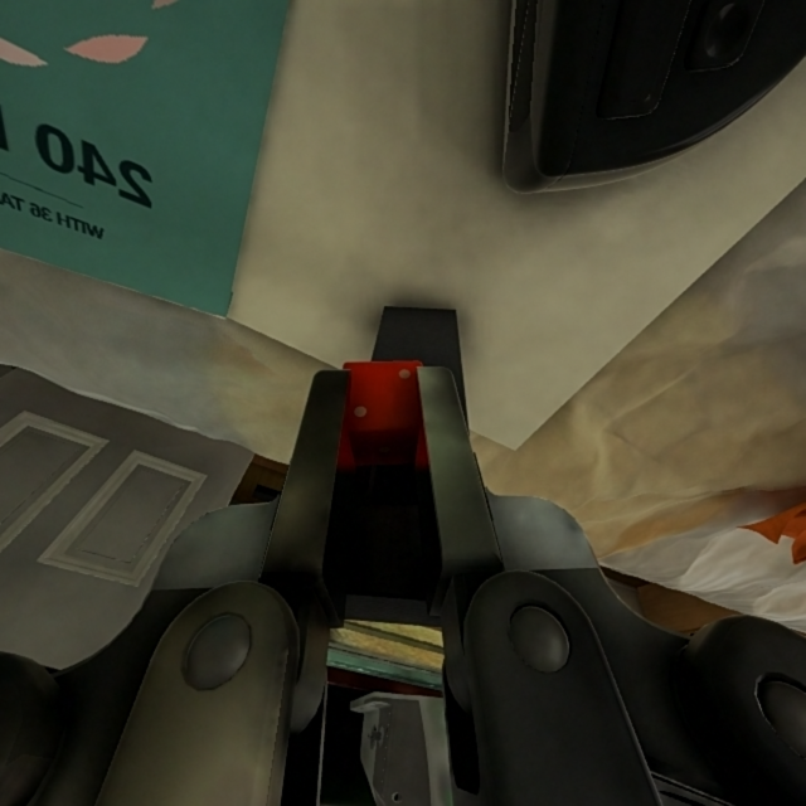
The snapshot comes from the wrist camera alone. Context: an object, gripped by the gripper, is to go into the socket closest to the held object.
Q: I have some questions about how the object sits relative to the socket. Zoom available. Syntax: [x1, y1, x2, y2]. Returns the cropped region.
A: [240, 310, 490, 560]
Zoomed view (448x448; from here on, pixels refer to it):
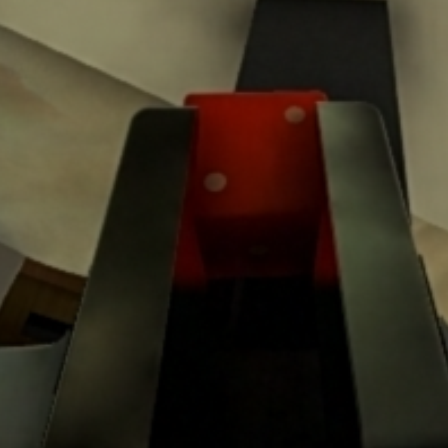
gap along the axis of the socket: 9.8 mm

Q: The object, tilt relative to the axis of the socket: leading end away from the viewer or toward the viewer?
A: away
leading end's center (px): [258, 220]
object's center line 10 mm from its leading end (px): [257, 178]

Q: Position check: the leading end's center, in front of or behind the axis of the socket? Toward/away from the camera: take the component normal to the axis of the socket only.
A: behind
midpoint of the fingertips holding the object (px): [257, 172]

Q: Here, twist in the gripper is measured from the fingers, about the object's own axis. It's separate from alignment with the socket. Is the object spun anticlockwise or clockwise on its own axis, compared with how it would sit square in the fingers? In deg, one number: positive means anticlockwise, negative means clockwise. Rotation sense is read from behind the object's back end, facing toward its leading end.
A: +1

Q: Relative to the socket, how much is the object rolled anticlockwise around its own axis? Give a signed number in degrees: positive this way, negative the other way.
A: +7

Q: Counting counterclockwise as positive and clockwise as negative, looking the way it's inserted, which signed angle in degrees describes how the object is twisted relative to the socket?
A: 7°
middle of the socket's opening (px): [302, 287]
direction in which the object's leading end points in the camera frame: [-0.03, 0.55, 0.83]
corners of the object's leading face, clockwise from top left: [197, 169], [317, 166], [326, 277], [191, 281]

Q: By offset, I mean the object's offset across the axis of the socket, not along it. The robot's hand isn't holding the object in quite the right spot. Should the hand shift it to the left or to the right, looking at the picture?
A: It should shift it to the right.

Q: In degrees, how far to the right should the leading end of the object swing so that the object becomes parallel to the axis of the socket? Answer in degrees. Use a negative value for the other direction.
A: +1
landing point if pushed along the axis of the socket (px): [259, 269]
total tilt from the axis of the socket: 14 degrees
